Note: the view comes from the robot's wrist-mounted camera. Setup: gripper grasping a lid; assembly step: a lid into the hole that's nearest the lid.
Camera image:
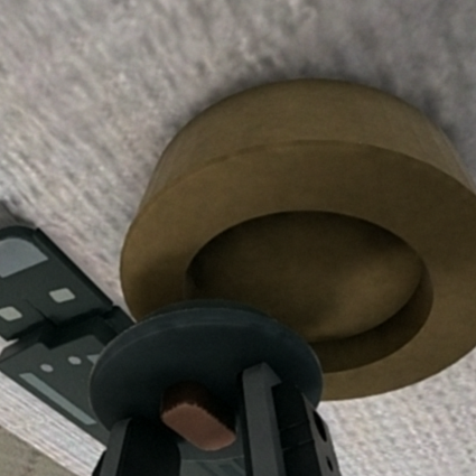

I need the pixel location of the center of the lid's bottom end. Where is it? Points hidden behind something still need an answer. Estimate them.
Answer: [206, 360]
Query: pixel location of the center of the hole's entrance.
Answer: [302, 305]
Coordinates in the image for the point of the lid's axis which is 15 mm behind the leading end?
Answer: [207, 409]
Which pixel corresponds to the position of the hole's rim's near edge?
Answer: [319, 210]
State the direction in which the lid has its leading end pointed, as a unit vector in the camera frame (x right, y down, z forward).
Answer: [-0.05, -0.55, 0.83]
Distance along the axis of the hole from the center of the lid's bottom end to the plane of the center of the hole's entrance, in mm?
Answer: 8.9 mm
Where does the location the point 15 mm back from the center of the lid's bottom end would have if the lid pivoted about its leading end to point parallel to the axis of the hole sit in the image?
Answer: [198, 412]
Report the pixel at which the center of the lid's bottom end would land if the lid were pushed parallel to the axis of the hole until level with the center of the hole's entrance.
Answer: [210, 334]
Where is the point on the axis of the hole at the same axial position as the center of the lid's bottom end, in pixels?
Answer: [303, 333]
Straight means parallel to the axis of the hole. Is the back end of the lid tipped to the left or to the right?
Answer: right
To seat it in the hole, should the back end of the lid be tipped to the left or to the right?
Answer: left
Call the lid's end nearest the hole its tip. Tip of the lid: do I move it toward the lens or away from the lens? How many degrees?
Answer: Toward the lens, 5°
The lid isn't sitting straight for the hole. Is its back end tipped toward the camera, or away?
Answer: Toward
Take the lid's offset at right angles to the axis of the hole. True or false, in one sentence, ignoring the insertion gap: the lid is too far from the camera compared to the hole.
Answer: True, it is too far from the camera.
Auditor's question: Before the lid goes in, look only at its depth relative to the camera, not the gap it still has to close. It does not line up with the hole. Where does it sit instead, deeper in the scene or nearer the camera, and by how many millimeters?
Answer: Deeper in the scene, 16.5 mm
